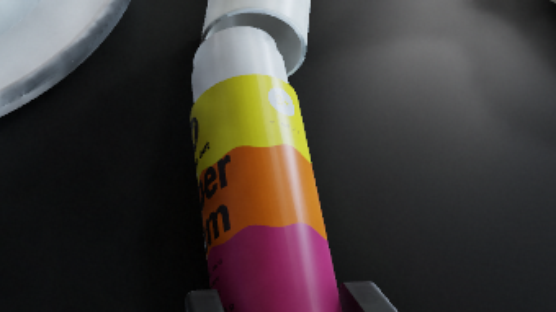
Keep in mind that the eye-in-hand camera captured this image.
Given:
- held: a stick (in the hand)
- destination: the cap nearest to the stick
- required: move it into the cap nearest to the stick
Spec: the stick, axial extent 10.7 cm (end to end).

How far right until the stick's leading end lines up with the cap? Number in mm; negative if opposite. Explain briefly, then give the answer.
Leading end at (234,57), cap at (252,50)
Gap along the axis ≈ 4.4 mm
Pushed straight in, it lands at (236,46)
Its miss has a component of 16.2 px left
Scale that way ≈ 3.47 px/mm
Offset = 16.2 / 3.47 = 4.7 mm
Answer: 4.7

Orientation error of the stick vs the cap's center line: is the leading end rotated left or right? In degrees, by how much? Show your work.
Leading end at (234,57)
50 mm back along its center line: (258,202)
If it were straight, that would be at (212,204)
The difference has a component of 44.8 px right
At about 3.92 px/mm, that's 44.8 / 3.92 = 11.4 mm
Its rear end leans asin(11.4 / 50) = 13° that way, so its leading end points left
Answer: 13° left

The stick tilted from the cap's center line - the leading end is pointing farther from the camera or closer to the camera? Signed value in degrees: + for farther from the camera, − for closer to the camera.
2

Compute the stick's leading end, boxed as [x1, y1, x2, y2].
[193, 25, 276, 87]

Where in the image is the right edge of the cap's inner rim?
(301,55)

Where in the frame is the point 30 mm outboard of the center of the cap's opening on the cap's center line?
(240,133)

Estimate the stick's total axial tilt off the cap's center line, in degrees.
13
